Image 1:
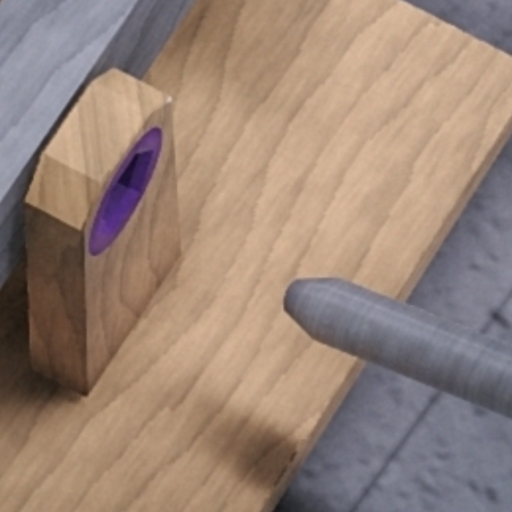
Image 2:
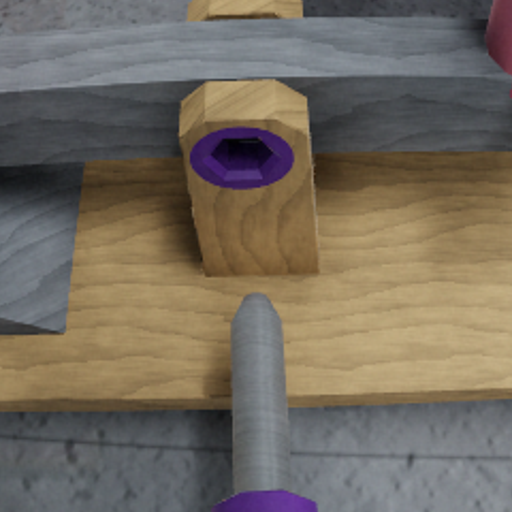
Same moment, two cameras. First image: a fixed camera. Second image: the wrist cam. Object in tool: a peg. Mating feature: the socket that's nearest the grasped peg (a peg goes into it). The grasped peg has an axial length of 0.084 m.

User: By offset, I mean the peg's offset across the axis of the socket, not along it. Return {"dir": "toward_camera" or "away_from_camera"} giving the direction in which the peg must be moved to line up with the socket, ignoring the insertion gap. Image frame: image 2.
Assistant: {"dir": "toward_camera"}
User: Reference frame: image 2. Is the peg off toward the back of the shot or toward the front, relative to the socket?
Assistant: Toward the back
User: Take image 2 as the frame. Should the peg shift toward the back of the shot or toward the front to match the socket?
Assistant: Toward the front
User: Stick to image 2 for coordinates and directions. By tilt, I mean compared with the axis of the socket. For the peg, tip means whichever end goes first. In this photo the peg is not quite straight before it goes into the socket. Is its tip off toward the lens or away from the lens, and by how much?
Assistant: Away from the lens, 11°
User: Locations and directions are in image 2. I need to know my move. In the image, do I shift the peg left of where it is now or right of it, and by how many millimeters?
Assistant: Left of it, 2 mm
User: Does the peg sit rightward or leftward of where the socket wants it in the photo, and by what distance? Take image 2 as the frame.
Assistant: Rightward, 2 mm
